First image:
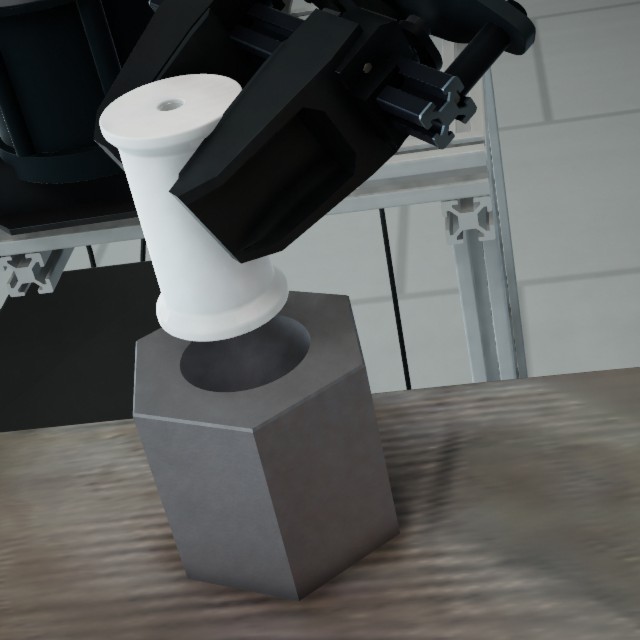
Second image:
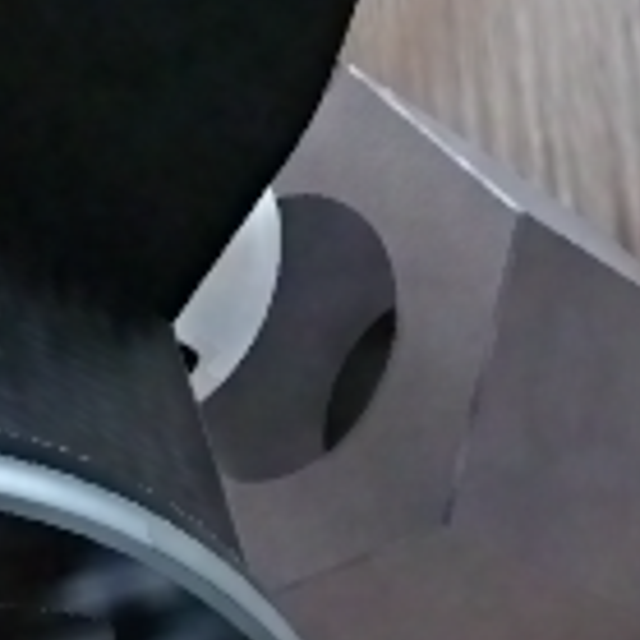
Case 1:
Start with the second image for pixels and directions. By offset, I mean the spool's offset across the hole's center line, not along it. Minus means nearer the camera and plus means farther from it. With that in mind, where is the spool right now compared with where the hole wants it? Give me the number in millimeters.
+2 mm
